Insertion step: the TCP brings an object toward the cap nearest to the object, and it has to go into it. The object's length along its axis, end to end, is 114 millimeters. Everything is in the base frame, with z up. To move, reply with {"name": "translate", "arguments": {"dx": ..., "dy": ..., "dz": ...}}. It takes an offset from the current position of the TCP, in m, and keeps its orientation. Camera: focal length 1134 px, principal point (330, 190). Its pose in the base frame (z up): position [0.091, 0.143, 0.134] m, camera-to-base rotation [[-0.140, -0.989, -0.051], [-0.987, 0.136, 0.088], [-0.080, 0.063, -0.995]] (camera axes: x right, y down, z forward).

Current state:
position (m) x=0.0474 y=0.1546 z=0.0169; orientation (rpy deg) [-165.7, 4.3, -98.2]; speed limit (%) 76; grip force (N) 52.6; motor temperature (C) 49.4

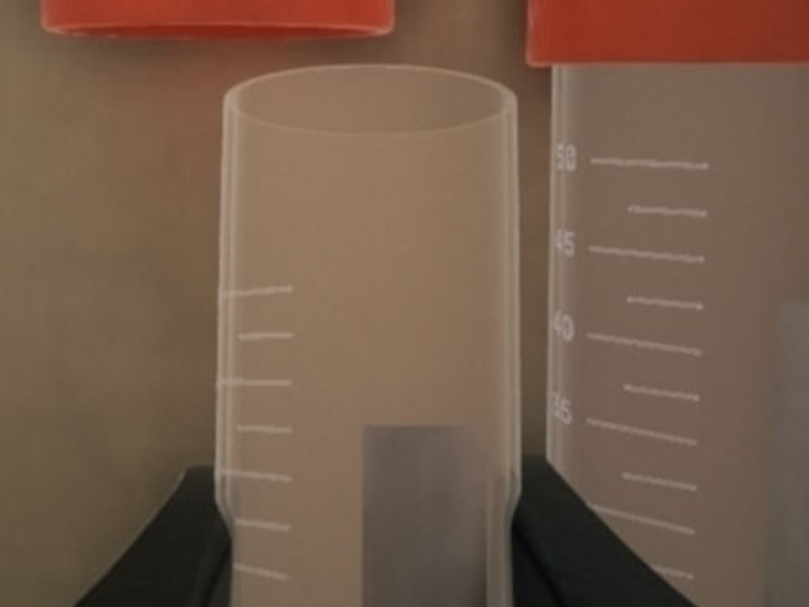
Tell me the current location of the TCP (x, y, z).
x=0.0474 y=0.1546 z=0.0169
